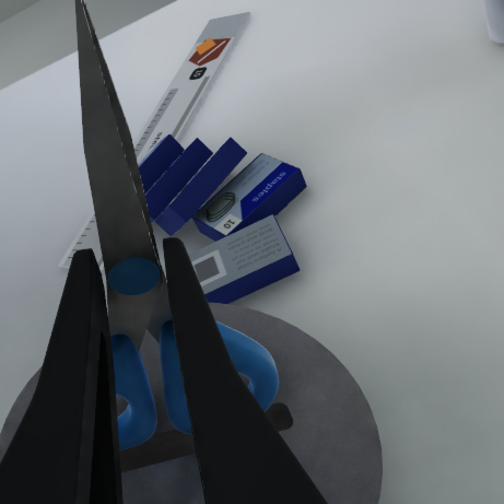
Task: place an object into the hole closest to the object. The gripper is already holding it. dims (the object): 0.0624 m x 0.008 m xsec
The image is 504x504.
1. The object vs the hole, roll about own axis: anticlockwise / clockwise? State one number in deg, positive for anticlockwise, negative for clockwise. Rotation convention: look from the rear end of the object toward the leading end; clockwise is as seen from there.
-5.1
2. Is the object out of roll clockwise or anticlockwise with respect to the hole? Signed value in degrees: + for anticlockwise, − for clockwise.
-5.1
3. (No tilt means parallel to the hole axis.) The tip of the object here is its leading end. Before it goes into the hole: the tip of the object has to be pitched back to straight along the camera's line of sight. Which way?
Toward the lens
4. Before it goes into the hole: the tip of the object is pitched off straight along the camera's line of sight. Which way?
Away from the lens
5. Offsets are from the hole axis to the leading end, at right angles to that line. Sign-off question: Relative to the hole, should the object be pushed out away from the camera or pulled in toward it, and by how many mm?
In toward the camera, 3.1 mm
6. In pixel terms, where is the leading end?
(166, 432)
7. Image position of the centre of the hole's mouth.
(182, 441)
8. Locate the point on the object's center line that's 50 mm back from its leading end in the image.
(146, 335)
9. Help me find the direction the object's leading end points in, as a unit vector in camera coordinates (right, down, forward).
[0.08, 0.57, 0.81]
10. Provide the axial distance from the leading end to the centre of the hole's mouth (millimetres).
1.5 mm
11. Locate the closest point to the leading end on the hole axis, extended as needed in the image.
(182, 438)
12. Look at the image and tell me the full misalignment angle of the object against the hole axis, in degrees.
6.9 degrees
